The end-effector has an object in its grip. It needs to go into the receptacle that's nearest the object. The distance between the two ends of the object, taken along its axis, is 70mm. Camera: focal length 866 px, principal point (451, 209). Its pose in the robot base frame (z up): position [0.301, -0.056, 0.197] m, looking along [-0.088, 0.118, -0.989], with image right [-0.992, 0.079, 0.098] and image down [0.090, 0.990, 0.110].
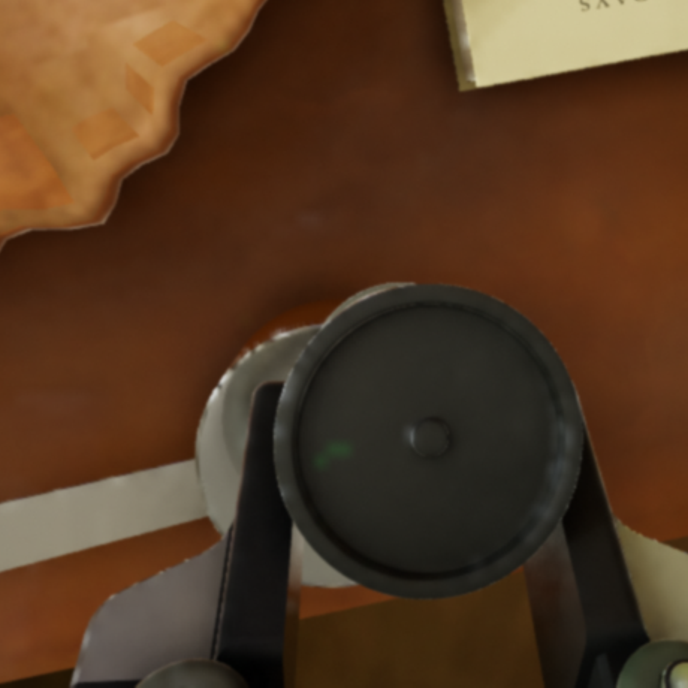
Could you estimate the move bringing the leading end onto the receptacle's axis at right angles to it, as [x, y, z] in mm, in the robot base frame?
[14.0, 19.4, 0.0]
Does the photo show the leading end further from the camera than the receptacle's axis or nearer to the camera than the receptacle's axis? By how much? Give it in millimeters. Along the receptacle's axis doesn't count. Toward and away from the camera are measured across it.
20.6 mm nearer
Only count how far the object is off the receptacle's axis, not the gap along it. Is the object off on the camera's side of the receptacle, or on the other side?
the camera's side
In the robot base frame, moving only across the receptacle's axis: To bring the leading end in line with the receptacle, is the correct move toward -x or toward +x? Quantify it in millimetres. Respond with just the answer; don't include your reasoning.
14.0 mm +x
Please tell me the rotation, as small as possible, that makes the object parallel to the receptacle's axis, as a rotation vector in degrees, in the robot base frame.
[-12, 1, 0]
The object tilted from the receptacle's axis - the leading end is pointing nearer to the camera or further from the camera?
Further
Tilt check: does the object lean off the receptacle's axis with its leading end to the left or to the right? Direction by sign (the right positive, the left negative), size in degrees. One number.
0
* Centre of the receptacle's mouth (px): (335, 457)
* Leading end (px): (400, 373)
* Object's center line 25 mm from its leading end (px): (407, 389)
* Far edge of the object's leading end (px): (400, 466)
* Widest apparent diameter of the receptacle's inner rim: 271 px
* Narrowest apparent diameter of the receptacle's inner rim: 255 px
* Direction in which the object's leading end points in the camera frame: [-0.10, 0.09, 0.99]
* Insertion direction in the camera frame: [-0.10, -0.11, 0.99]
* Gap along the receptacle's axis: 12.6 mm
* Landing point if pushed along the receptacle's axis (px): (397, 354)
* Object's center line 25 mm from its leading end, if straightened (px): (406, 422)
